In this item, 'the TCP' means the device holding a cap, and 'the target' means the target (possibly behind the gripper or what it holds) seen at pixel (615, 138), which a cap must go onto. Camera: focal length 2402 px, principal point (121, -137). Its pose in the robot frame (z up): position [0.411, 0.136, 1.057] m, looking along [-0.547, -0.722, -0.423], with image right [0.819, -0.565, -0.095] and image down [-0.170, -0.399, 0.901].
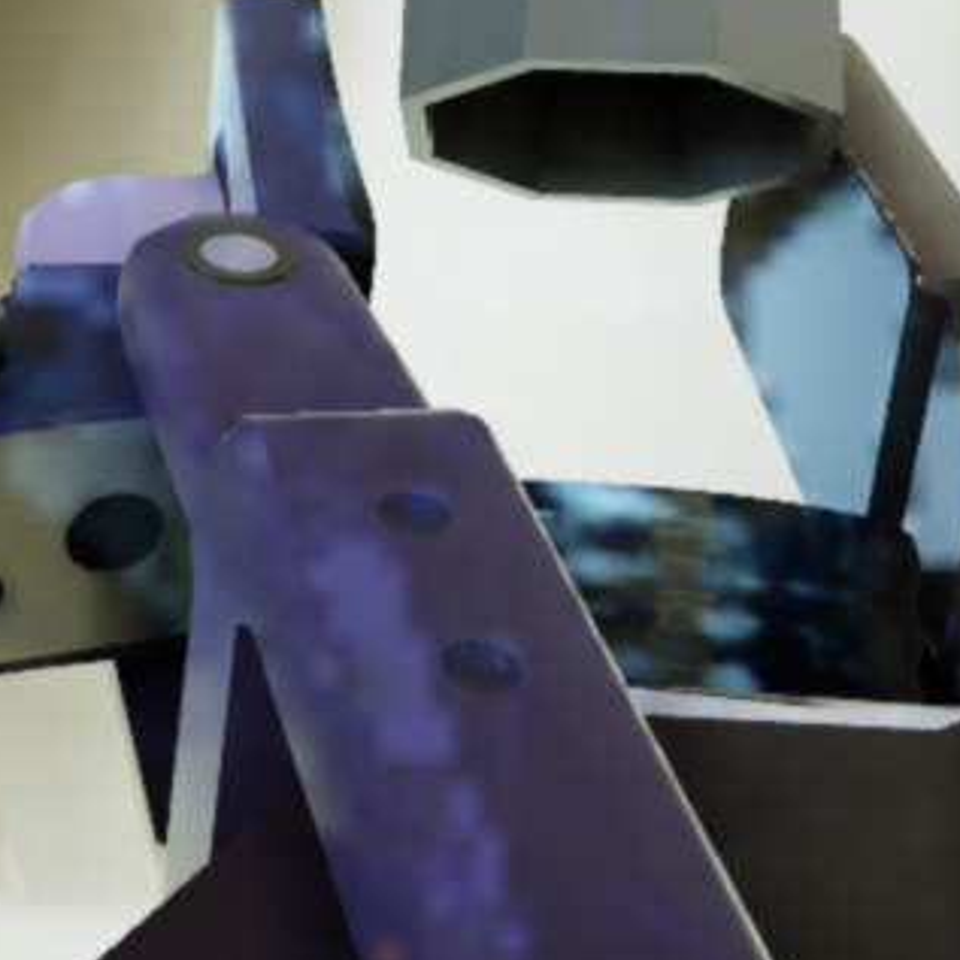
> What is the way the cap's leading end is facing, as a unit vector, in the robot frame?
[0.03, 0.06, -1.00]

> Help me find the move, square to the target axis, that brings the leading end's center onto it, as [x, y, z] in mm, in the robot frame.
[0.2, 0.8, 0.0]

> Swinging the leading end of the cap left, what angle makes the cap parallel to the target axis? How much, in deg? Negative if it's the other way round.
0

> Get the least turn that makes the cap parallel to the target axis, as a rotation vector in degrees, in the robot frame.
[-3, 2, 0]

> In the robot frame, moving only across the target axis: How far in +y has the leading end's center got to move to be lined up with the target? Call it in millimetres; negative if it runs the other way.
1

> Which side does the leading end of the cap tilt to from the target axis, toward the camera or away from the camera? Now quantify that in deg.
4° toward

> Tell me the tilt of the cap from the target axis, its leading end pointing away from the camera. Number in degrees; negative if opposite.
-4

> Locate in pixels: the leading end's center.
(614, 523)

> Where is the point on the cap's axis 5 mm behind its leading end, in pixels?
(613, 616)

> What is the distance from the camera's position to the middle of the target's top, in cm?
14.7 cm

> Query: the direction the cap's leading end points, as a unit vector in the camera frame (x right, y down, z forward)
[0.09, -0.93, 0.36]

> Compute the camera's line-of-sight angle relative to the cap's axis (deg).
83

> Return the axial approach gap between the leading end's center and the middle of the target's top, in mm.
22

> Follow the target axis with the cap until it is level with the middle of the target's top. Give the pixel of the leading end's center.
(617, 143)

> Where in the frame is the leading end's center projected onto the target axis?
(612, 520)
